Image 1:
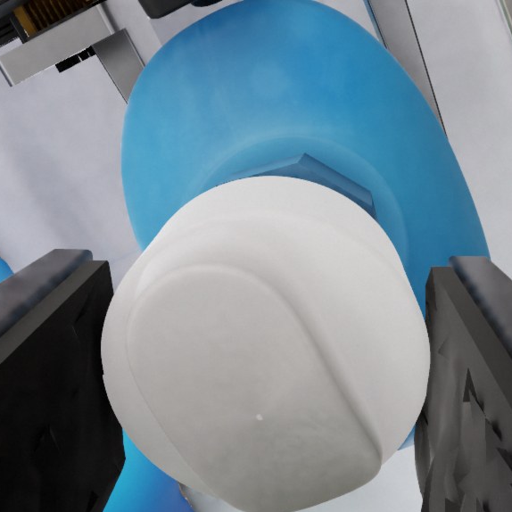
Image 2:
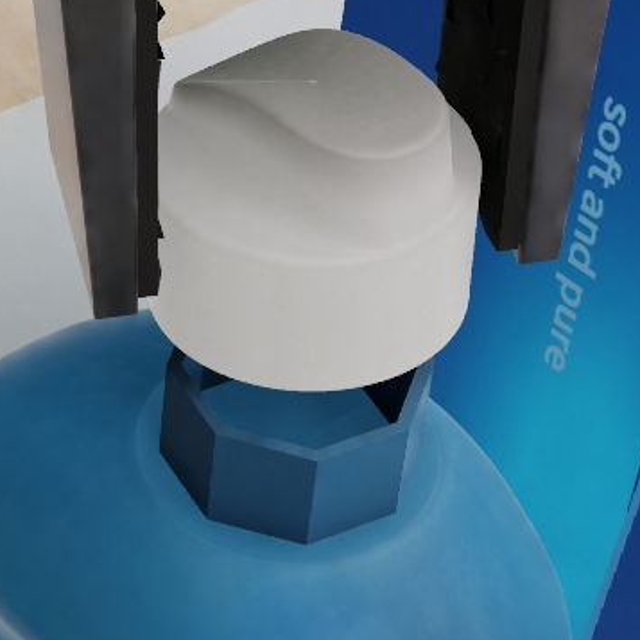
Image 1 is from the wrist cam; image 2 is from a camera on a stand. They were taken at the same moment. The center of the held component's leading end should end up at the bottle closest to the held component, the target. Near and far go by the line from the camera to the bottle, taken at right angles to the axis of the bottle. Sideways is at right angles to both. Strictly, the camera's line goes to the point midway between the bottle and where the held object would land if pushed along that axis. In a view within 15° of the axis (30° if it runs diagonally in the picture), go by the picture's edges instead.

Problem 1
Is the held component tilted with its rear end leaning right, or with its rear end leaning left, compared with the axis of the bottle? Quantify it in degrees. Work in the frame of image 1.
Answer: right, 5°
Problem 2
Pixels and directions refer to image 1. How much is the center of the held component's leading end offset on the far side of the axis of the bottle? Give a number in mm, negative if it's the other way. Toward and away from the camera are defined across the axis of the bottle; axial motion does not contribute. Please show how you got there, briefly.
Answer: Image 1: leading end at (273,311), bottle at (285,271)
Image 2: leading end at (308,285), bottle at (301,361)
Let g be the gap along the axis, d the offset away from image 1's camera, and s the offset to the right in image 1
s ≈ 0.4 mm
In image 1 it looks 4.7 mm out along the axis: 0.26 g + 0.96 d - 0.01 s = 4.7
In image 2 it looks 7.5 mm out along the axis: 0.71 g + 0.7 d + 0.02 s = 7.5
Solving: g = 7.8 mm, d = 2.8 mm
Answer: +2.8
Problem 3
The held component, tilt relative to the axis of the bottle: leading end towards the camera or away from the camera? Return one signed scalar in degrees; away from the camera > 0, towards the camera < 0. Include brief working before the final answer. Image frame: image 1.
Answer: Leading end at (273,311)
20 mm back along its center line: (262,393)
If it were straight, that would be at (249,375)
The difference has a component of 12.7 px away from the camera
At about 9.96 px/mm, that's 12.7 / 9.96 = 1.3 mm
Its rear end leans asin(1.3 / 20) = 4° that way, so its leading end points towards the camera
Answer: -4
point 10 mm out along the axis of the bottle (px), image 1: (276,293)
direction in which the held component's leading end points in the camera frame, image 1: [0.01, -0.42, 0.91]
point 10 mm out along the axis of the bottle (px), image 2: (311,288)
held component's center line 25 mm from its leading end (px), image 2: (313,76)
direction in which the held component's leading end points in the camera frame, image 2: [-0.06, 0.74, 0.67]
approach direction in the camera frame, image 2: [-0.14, 0.68, 0.72]
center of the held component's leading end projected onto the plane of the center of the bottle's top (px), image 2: (301,341)
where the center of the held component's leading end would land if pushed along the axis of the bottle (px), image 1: (280,293)
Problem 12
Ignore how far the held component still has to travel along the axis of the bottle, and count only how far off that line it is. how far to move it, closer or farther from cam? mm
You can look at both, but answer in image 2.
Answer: closer, 2.8 mm
